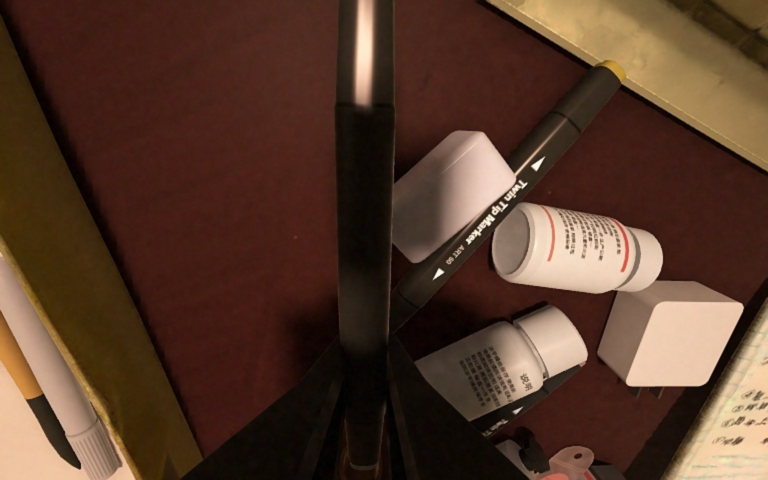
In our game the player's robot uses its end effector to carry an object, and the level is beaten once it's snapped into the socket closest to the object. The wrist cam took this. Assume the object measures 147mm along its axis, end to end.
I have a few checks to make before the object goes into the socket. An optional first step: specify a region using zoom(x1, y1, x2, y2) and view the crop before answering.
zoom(290, 320, 450, 480)
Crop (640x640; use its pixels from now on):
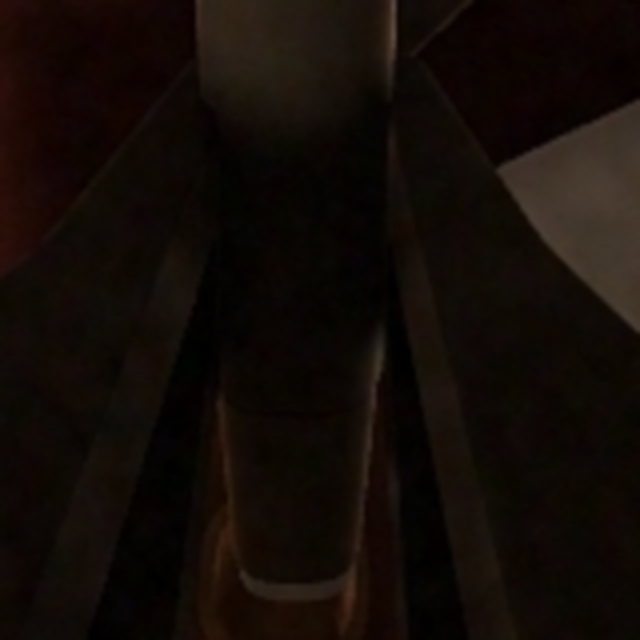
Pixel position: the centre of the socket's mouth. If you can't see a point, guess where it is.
[284, 574]
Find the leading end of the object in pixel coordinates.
[297, 545]
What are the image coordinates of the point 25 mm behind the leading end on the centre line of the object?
[298, 346]
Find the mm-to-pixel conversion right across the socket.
10.0
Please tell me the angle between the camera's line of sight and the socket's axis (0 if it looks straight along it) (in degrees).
36
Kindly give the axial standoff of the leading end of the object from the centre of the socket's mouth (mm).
10.4
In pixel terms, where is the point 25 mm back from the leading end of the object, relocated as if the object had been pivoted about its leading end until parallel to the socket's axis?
[326, 342]
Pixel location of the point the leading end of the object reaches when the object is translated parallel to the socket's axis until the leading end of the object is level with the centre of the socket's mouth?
[286, 622]
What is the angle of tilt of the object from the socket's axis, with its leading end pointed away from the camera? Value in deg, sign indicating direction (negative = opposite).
2
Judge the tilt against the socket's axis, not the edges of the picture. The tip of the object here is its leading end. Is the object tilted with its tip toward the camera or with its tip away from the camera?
It's tilted 2° with its tip away from the camera.
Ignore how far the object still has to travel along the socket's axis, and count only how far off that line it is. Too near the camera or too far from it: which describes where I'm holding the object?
Too near the camera.
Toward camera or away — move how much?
4.5 mm away from the camera.
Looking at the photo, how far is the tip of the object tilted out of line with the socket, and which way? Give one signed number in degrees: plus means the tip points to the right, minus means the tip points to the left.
5°
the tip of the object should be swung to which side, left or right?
left
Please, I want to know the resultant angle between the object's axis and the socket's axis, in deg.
6
